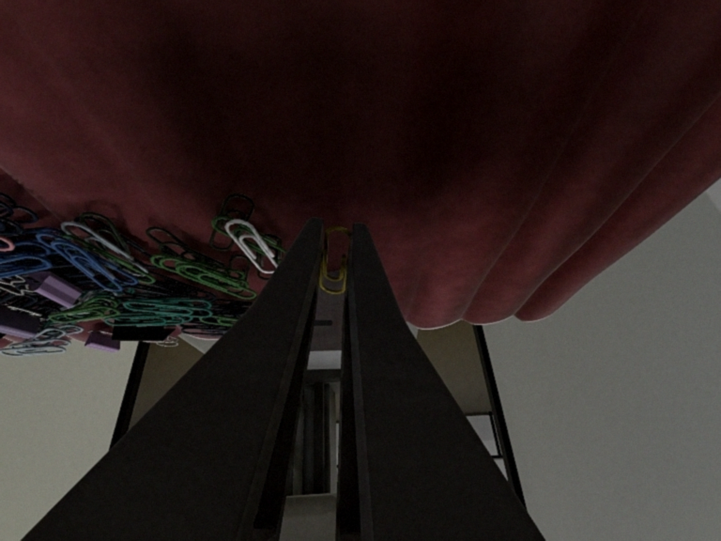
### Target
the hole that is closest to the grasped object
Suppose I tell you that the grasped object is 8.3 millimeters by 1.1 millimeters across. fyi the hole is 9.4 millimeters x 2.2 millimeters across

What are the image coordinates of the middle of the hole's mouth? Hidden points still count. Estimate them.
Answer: [319, 322]

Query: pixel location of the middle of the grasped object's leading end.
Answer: [331, 292]

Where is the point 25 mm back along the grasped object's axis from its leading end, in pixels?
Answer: [336, 238]

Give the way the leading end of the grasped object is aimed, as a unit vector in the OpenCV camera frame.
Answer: [-0.12, 0.57, 0.81]

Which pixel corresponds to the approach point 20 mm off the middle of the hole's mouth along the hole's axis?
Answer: [319, 297]

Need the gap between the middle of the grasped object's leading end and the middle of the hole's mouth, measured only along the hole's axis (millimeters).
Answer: 24 mm

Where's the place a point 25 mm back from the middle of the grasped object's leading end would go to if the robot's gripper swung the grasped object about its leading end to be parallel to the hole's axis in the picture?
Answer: [334, 244]

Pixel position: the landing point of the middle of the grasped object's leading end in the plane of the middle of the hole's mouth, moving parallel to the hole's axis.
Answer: [329, 323]

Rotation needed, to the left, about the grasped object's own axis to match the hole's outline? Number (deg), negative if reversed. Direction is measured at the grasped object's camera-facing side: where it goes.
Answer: -16

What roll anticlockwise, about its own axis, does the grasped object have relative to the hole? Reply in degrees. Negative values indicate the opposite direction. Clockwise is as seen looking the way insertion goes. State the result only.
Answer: -16

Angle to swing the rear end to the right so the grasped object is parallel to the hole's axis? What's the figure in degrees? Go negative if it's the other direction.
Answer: -1

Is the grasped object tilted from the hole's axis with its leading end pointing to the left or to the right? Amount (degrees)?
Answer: left, 1°

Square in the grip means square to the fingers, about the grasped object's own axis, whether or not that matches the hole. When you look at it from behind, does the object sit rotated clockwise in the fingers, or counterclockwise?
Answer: clockwise

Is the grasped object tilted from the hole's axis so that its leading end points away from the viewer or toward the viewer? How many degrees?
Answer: toward, 4°
